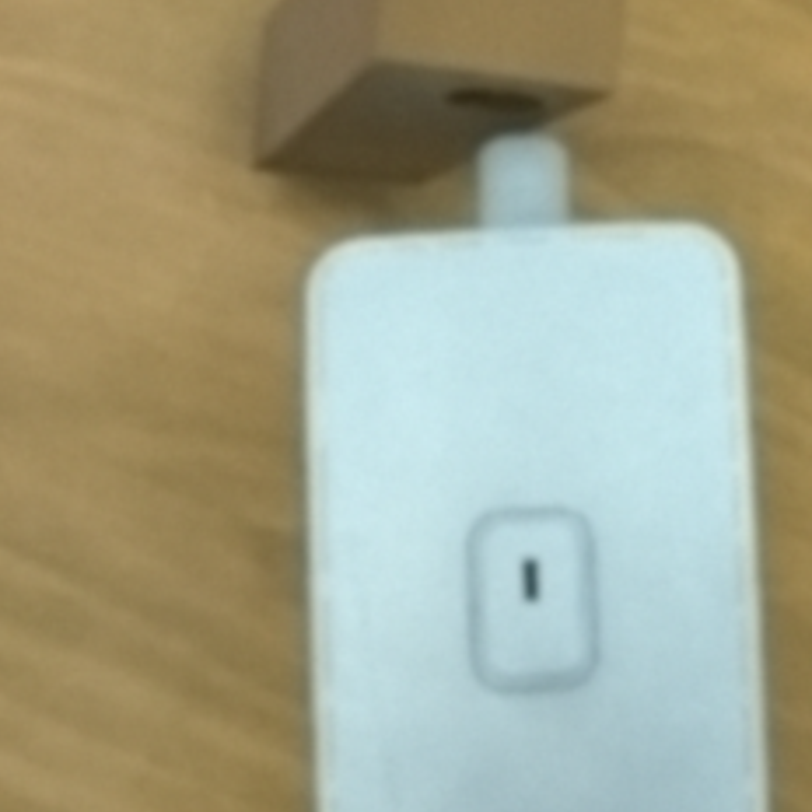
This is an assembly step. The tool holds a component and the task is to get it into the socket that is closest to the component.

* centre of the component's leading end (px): (521, 150)
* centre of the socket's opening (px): (493, 100)
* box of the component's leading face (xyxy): [478, 132, 565, 168]
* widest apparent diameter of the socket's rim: 103 px
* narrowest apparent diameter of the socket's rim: 22 px
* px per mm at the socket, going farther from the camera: 2.0
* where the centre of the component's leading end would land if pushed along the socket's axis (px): (524, 119)
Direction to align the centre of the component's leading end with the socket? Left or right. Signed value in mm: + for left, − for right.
3.4
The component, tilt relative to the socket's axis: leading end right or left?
left
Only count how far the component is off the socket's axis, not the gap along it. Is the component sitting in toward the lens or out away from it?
out
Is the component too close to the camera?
No.
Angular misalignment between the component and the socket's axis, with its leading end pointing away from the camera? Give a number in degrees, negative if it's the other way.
15
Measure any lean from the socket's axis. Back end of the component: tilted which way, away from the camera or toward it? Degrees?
Toward the camera, 15°
